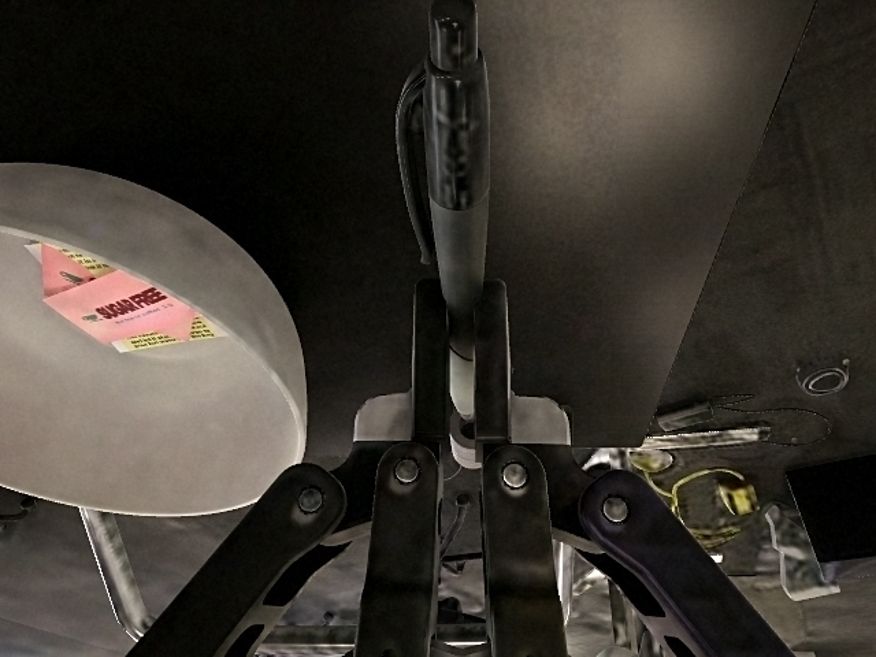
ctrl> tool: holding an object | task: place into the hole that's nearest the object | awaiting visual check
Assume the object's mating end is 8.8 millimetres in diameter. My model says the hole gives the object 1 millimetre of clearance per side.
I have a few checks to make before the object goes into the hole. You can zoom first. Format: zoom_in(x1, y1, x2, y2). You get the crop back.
zoom_in(390, 340, 530, 480)
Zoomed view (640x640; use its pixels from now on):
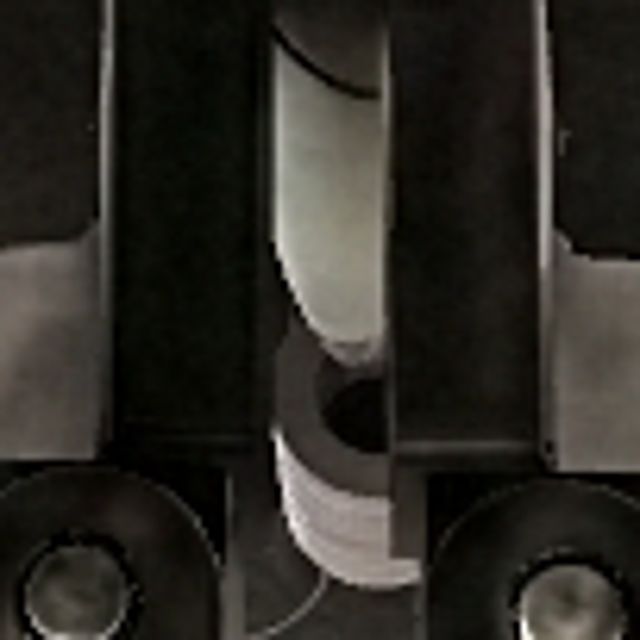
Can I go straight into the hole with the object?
Not yet. Tilt the object's back end 4° toward the bottom of the picture, pivoting on its leading end. Shift the object 0.2 cm to the right and 0.2 cm toward the top of the picture. Then push it straight in.
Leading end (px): x=350, y=338
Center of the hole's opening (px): x=379, y=390
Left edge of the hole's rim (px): x=314, y=391
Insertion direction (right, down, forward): [0.05, 0.41, 0.91]
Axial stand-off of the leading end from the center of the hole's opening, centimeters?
Unclear when looking along the axis: about 2.1 to 4.5 cm. A look from the side would help.
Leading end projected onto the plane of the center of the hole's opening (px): x=353, y=418
